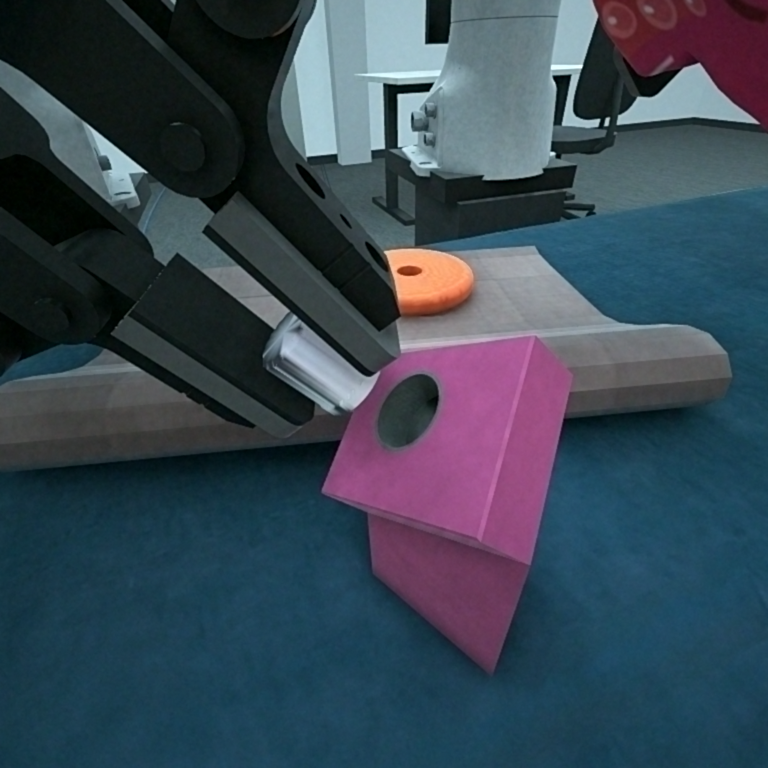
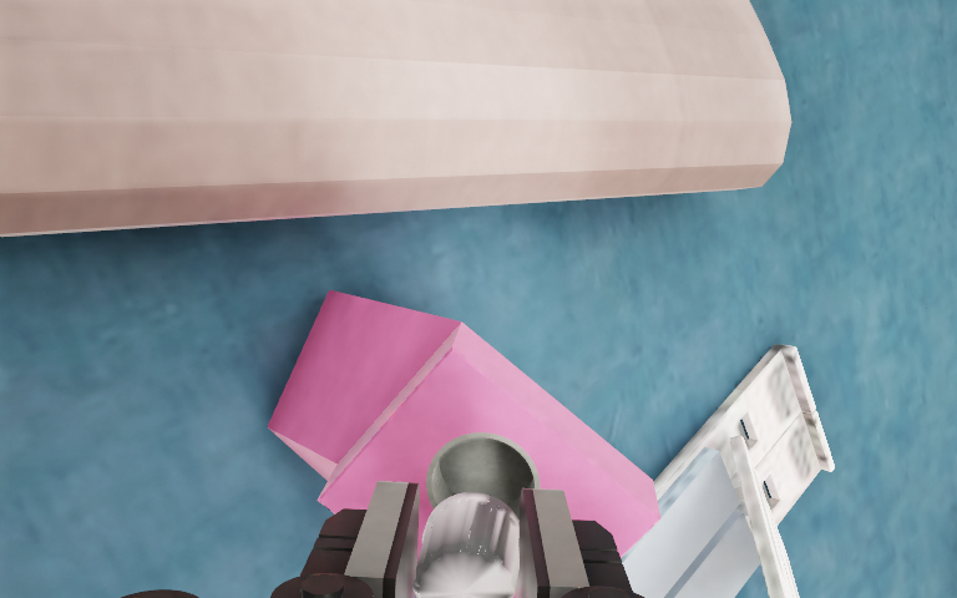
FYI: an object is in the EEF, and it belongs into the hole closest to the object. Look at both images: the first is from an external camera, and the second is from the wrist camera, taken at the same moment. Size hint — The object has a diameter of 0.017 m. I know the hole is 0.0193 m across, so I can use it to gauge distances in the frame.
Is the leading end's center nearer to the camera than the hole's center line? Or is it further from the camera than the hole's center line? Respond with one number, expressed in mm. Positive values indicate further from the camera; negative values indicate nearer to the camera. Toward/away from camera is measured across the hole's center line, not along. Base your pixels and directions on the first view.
-1.3
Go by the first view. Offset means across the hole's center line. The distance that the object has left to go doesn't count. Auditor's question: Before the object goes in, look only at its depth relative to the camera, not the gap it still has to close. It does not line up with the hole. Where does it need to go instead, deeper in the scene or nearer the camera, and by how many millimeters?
Deeper in the scene, 1.3 mm
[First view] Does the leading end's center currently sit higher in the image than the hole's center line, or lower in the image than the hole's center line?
lower
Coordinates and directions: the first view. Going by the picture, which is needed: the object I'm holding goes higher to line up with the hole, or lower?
higher
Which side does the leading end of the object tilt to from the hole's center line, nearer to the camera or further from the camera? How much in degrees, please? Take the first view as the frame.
3° nearer
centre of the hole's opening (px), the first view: (406, 409)
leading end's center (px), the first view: (353, 379)
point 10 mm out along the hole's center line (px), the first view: (377, 390)
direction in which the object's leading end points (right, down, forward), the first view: [0.70, 0.50, 0.51]
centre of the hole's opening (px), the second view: (482, 485)
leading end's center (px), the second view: (473, 539)
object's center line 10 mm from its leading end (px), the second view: (468, 567)
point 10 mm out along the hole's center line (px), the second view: (478, 510)
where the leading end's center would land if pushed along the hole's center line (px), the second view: (482, 493)
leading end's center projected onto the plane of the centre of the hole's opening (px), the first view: (407, 414)
